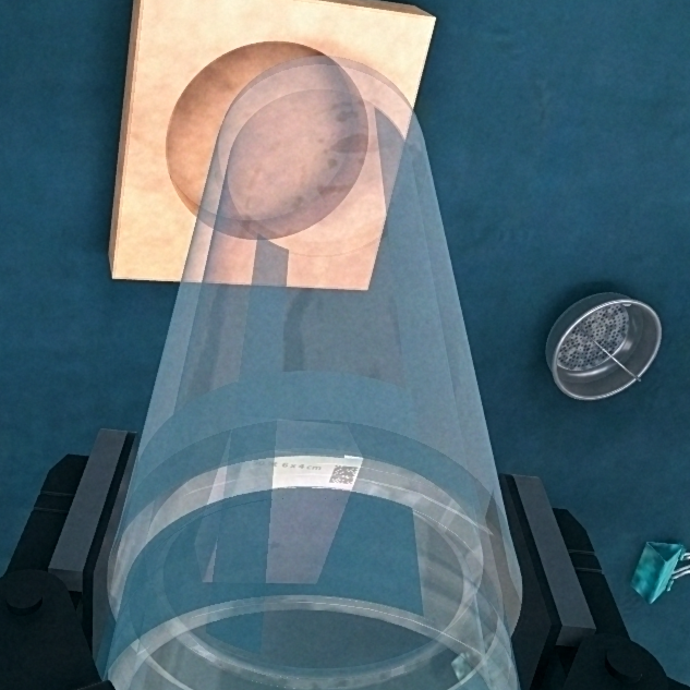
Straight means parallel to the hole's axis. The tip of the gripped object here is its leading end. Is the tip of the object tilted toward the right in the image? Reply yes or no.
yes
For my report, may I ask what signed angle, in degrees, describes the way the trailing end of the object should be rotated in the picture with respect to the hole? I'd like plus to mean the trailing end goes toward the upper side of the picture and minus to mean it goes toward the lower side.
+4.8°
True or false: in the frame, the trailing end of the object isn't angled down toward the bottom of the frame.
False
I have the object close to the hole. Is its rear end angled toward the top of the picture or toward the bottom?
Bottom
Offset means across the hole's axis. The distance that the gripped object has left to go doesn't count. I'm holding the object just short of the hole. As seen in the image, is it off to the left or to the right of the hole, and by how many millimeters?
To the right, 14.2 mm
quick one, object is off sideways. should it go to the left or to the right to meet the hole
to the left
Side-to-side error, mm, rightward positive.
14.2 mm
